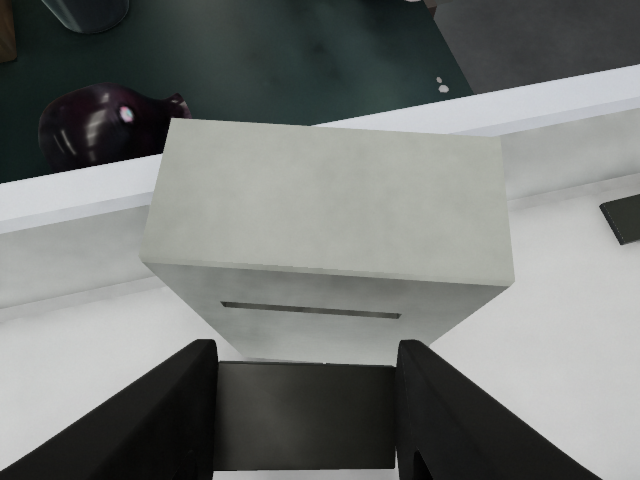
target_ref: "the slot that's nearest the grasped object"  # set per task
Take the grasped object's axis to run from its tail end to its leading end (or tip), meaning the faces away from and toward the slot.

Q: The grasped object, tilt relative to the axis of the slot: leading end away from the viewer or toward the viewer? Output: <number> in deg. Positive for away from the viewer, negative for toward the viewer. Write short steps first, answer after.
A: If it were straight, the grasped object would be seen about 83° from end-on
It's seen about 96° from end-on
Its tail end leans 96 - 83 = 13° away from the viewer, so its leading end points toward the viewer
=> -13

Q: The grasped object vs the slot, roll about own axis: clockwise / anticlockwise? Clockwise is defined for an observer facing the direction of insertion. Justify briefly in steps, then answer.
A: Across its leading end, its midline runs from x=218, y=361 to x=395, y=366
Matched to the slot, that would run from x=220, y=359 to x=399, y=368
So it's rolled about 11° clockwise
=> clockwise

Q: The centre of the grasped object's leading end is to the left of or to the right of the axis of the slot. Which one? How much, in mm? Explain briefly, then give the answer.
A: Leading end at x=309, y=363, slot at x=310, y=310
Gap along the axis ≈ 8.5 mm
Pushed straight in, it lands at x=313, y=310
Its miss has a component of 2.8 px to the right
Scale that way ≈ 6.11 px/mm
Offset = 2.8 / 6.11 = 0.5 mm
=> right, 0.5 mm

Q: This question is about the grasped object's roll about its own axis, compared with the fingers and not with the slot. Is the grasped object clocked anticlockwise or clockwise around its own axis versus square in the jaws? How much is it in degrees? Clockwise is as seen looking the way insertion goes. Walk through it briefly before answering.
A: Across its leading end, its midline runs from x=218, y=361 to x=395, y=366
Square in the fingers, that would run from x=220, y=359 to x=398, y=368
So it's rolled about 10° clockwise
=> clockwise, 10°

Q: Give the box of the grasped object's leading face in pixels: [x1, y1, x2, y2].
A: [217, 360, 397, 367]

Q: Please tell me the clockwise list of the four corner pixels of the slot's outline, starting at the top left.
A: x=219, y=301, x=402, y=313, x=398, y=319, x=224, y=307

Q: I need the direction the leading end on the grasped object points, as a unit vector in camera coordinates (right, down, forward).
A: [0.05, -0.99, 0.16]

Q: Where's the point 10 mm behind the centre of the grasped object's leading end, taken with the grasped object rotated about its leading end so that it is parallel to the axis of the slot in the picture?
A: x=304, y=433
